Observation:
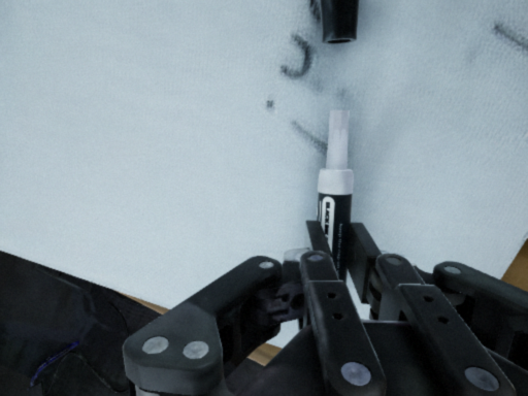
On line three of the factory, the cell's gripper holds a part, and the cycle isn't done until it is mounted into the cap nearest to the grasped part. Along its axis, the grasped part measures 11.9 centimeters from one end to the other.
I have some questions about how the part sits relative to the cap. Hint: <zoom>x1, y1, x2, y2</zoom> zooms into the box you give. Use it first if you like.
<zoom>220, 0, 430, 210</zoom>
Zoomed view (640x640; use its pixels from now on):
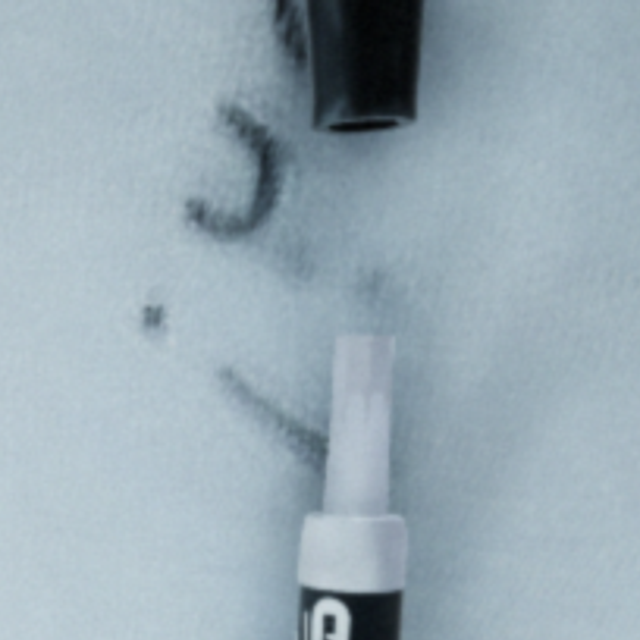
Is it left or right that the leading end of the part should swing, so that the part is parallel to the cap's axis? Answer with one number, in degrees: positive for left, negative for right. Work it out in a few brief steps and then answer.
Leading end at (365, 336)
30 mm back along its center line: (353, 531)
If it were straight, that would be at (360, 528)
The difference has a component of 7.0 px left
At about 6.4 px/mm, that's 7.0 / 6.4 = 1.1 mm
Its tail end leans asin(1.1 / 30) = 2° that way, so its leading end points right
So: +2
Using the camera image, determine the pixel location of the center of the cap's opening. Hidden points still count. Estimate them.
(363, 125)
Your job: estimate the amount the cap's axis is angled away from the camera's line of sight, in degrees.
82
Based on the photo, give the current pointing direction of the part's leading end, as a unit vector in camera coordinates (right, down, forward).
[0.02, -0.98, -0.18]
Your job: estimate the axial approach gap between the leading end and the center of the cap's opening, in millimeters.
30.3
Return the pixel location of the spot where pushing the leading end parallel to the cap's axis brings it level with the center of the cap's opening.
(370, 122)
